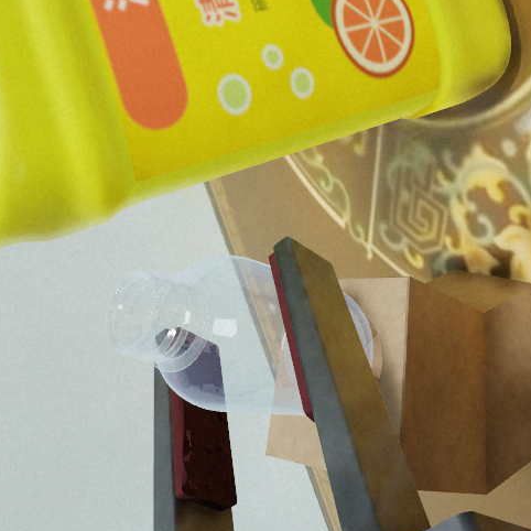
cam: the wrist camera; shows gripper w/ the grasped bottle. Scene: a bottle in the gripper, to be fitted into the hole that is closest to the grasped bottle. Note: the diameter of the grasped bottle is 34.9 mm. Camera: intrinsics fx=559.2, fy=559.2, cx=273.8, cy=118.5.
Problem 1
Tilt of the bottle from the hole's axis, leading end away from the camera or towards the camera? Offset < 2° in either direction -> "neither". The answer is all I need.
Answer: away
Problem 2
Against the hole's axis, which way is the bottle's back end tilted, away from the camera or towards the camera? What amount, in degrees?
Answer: 6° towards
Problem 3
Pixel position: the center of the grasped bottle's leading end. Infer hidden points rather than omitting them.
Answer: (325, 349)
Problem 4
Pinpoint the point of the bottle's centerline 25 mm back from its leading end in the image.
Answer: (273, 339)
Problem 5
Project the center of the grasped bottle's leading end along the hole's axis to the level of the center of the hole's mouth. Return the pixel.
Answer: (375, 364)
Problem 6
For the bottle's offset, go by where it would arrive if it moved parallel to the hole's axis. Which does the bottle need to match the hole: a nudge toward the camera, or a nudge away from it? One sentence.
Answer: It needs a nudge away from the camera.
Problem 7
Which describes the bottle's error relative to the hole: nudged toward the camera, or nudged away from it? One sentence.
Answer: It's nudged toward the camera.
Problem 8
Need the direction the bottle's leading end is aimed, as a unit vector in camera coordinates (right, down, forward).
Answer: [0.61, 0.39, 0.69]
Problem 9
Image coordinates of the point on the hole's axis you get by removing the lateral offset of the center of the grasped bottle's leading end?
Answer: (286, 345)
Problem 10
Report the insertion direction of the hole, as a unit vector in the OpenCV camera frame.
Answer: [0.67, 0.43, 0.60]
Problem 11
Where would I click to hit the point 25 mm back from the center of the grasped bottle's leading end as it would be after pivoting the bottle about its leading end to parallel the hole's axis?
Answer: (267, 332)
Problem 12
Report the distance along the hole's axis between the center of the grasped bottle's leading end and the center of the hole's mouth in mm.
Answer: 26 mm
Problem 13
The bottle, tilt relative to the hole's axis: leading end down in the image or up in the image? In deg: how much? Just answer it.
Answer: 3° up
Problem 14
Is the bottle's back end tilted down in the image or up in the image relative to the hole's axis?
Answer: down
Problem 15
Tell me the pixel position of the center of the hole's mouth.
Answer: (337, 359)
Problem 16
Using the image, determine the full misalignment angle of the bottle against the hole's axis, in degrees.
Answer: 7
